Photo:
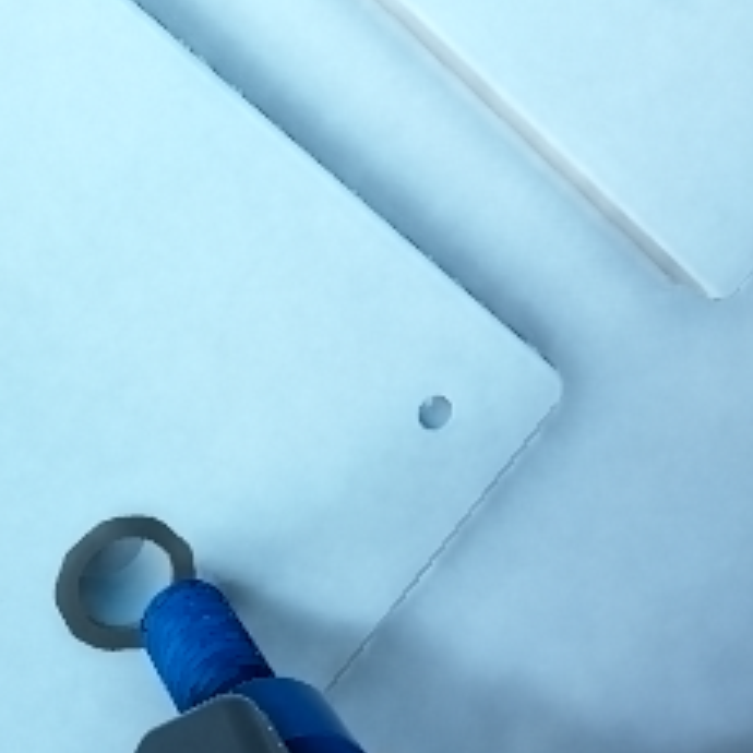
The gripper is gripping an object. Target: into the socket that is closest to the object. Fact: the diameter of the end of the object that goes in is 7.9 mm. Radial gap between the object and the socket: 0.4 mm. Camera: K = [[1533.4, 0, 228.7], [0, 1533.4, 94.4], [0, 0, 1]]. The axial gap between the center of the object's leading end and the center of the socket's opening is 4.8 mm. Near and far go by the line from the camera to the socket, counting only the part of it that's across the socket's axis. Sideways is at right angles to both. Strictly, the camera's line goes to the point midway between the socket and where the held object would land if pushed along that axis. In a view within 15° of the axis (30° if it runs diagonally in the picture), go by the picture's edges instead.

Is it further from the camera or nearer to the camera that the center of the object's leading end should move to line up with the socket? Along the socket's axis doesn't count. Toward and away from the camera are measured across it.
nearer
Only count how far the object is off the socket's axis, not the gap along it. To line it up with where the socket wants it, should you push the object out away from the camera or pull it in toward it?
Pull in
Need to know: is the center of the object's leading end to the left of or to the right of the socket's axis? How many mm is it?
right, 2.9 mm
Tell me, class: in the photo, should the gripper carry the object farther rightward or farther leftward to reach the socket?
It should carry it farther leftward.
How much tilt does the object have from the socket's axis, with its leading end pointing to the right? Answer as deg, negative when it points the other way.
-1
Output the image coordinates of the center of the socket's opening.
(126, 584)
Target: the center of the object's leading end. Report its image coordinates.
(183, 619)
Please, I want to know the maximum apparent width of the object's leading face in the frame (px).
95 px
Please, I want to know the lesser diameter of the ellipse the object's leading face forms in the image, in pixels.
79 px
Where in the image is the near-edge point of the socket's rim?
(105, 544)
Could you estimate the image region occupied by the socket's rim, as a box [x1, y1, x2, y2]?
[77, 537, 174, 630]
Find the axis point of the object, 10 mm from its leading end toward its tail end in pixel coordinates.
(219, 680)
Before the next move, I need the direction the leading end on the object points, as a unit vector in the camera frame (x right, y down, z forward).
[-0.32, -0.17, 0.93]
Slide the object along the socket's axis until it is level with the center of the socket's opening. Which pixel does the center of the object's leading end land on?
(168, 592)
